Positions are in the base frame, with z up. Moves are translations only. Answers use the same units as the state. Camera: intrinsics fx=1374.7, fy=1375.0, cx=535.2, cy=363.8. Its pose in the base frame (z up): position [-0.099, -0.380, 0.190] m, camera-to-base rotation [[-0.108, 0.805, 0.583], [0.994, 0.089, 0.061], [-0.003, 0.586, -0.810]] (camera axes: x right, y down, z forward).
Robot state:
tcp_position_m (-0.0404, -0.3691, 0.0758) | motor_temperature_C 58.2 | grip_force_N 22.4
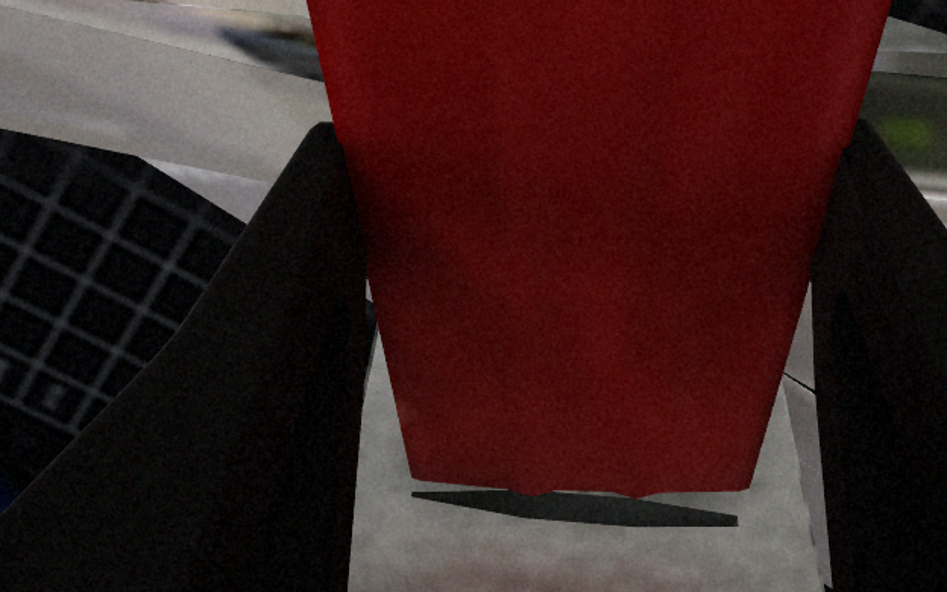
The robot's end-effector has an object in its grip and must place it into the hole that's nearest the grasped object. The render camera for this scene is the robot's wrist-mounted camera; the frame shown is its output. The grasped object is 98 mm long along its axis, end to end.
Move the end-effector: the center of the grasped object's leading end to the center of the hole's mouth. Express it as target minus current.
(0.0083, 0.0006, -0.0042)

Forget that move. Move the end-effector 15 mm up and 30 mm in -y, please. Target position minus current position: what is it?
(0.0000, -0.0300, 0.0150)

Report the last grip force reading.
22.4 N
